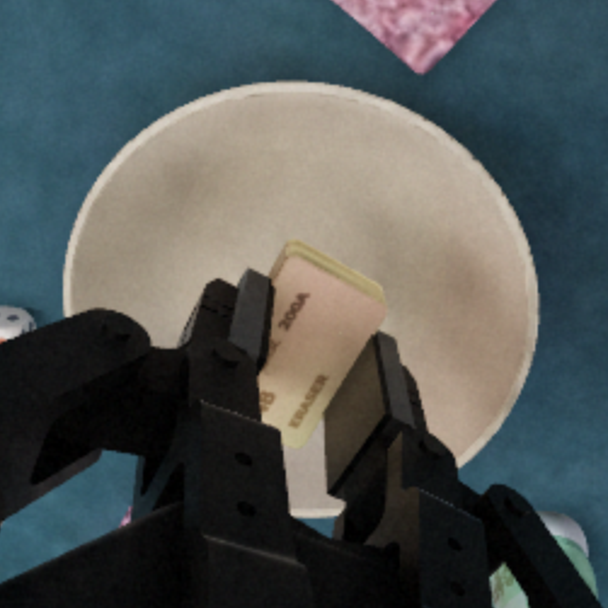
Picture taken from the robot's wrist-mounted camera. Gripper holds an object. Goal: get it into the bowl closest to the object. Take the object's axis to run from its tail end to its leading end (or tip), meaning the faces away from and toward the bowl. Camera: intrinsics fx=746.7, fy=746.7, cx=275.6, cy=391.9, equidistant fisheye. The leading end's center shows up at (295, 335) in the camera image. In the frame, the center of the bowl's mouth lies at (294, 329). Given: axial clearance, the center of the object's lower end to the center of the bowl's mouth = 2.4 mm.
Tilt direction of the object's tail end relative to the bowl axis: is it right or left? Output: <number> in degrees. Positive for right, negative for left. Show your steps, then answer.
Leading end at (295, 335)
10 mm back along its center line: (295, 354)
If it were straight, that would be at (290, 355)
The difference has a component of 4.5 px right
At about 4.51 px/mm, that's 4.5 / 4.51 = 1.0 mm
Its tail end leans asin(1.0 / 10) = 6° that way, so its leading end points left
Answer: 6
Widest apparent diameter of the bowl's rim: 459 px
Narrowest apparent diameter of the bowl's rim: 412 px
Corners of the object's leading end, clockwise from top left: (289, 233), (388, 283), (300, 425), (208, 384)
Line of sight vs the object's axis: 25°
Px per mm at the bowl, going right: 4.2
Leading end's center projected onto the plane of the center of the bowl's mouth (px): (296, 330)
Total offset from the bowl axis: 0.6 mm
